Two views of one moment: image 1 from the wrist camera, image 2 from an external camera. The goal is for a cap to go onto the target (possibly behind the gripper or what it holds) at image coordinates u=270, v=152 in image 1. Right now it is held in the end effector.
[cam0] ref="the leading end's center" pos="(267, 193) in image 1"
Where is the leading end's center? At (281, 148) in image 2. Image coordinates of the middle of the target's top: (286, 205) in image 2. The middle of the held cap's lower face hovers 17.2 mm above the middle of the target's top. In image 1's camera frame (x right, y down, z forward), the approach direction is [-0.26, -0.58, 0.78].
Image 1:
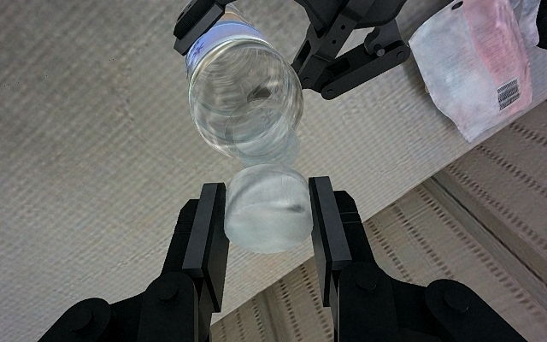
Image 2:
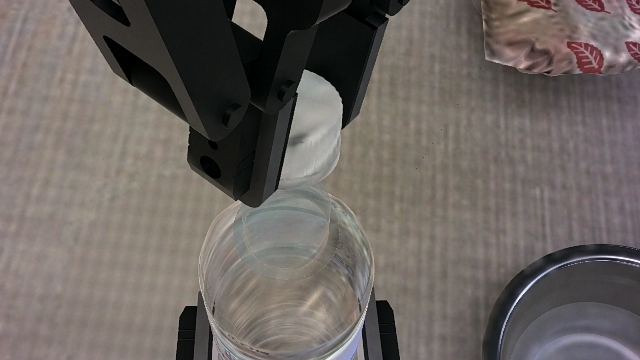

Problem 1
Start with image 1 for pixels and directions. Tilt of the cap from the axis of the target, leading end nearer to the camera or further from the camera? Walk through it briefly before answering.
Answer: Leading end at (267, 193)
10 mm back along its center line: (268, 216)
If it were straight, that would be at (274, 212)
The difference has a component of 1.8 px further from the camera
At about 2.04 px/mm, that's 1.8 / 2.04 = 0.9 mm
Its back end leans asin(0.9 / 10) = 5° that way, so its leading end points nearer to the camera
Answer: nearer
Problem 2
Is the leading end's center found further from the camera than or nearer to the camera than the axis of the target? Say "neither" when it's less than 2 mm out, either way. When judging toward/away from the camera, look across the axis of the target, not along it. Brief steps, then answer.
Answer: Image 1: leading end at (267, 193), target at (270, 152)
Image 2: leading end at (281, 148), target at (286, 205)
Let g be the gap along the axis, d the offset away from image 1's camera, and s the offset to the right in image 1
s ≈ -7.2 mm
In image 1 it looks 13.4 mm out along the axis: 0.58 g + 0.81 d + 0.04 s = 13.4
In image 2 it looks -1.2 mm across the axis (right is positive): -0.91 d - 0.4 s = -1.2
Solving: g = 17.3 mm, d = 4.5 mm
Answer: further
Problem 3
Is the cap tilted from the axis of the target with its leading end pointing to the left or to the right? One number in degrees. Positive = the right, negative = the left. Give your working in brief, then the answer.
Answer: Leading end at (267, 193)
10 mm back along its center line: (268, 216)
If it were straight, that would be at (274, 212)
The difference has a component of 7.2 px to the left
At about 2.91 px/mm, that's 7.2 / 2.91 = 2.5 mm
Its back end leans asin(2.5 / 10) = 14° that way, so its leading end points to the right
Answer: 14
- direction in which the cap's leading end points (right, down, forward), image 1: [-0.05, -0.72, 0.70]
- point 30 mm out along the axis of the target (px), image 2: (286, 150)
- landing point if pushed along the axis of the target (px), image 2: (282, 179)
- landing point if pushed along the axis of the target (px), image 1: (257, 167)
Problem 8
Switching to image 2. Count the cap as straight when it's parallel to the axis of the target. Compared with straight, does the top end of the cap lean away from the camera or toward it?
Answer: away
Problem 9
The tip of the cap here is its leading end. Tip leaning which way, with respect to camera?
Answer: Toward the camera.
